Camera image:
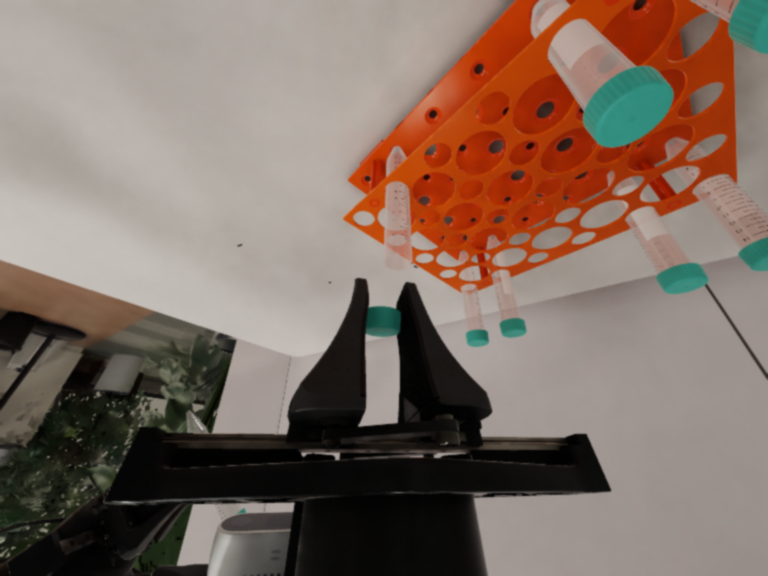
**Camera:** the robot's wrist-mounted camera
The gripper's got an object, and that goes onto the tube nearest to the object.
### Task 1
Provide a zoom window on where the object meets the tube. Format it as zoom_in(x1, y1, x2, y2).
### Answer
zoom_in(320, 220, 450, 350)
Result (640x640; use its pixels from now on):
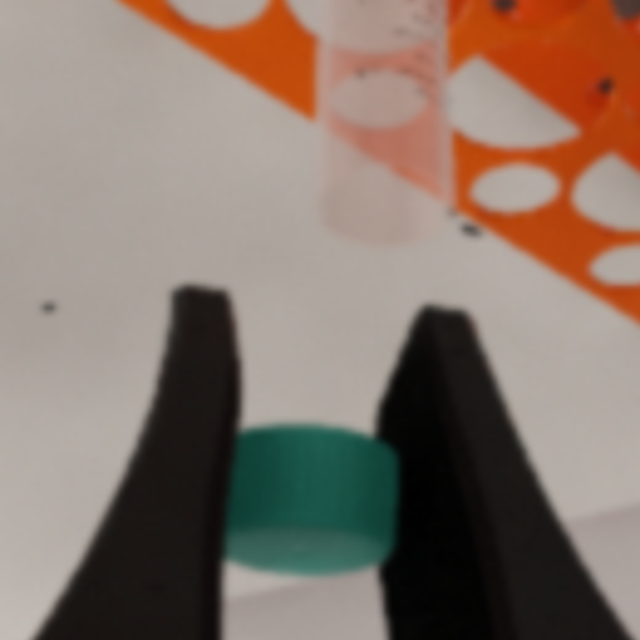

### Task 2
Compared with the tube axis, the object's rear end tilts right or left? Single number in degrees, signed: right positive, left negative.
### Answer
-0.3

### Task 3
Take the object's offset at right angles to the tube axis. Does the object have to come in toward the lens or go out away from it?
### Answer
in

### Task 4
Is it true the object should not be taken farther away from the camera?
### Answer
Yes

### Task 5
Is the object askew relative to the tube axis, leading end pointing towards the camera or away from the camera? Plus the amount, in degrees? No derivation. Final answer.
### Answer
Towards, 5.4 degrees

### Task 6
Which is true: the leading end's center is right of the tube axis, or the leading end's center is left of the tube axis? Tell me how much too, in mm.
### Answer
Left, 9 mm

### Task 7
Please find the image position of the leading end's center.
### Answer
[304, 459]

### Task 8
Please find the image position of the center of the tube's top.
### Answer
[383, 208]

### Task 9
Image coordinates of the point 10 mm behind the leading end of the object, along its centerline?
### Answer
[300, 546]

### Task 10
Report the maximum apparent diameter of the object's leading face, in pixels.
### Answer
191 px

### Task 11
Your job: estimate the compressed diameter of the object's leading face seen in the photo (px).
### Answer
68 px

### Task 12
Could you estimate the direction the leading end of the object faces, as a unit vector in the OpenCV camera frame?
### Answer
[0.03, -0.90, 0.44]

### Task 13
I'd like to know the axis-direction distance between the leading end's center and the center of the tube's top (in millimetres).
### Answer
30 mm

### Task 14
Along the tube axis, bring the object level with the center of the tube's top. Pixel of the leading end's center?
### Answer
[312, 242]
